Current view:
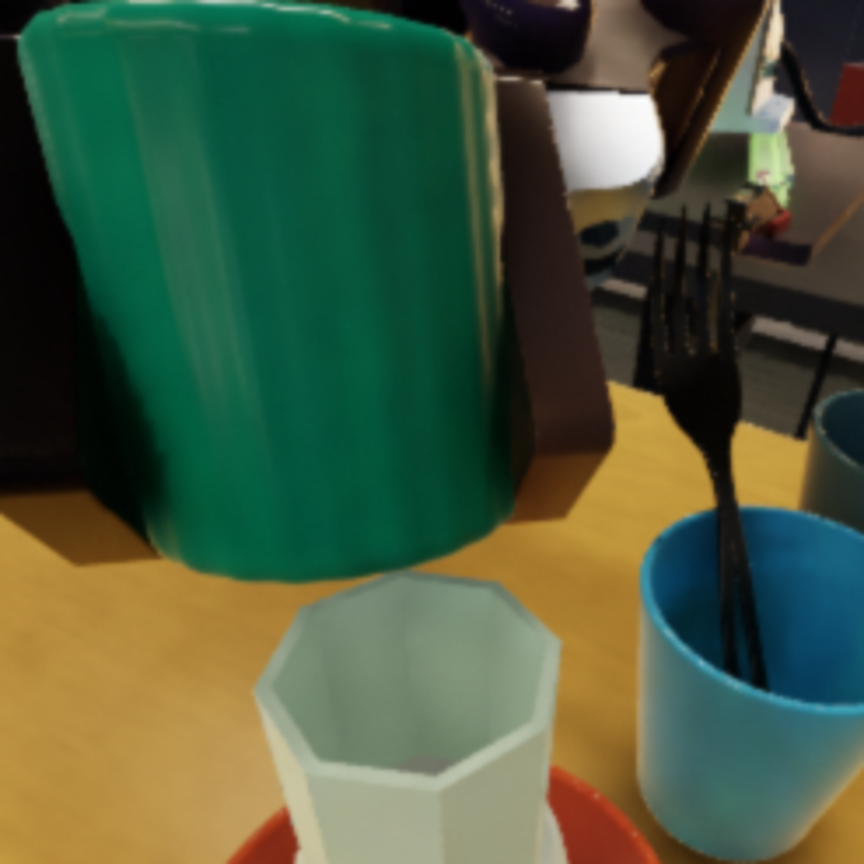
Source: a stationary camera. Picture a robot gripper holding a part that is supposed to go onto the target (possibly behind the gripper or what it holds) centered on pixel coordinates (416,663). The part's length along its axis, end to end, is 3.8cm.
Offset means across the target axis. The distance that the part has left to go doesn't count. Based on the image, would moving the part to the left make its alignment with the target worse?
Yes
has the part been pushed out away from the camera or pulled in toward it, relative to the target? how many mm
pushed out away from the camera, 12.5 mm
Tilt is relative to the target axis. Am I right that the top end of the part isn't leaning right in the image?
Yes
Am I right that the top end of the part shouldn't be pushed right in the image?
No
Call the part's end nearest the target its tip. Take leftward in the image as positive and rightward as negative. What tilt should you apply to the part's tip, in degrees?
2°
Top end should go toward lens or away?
toward
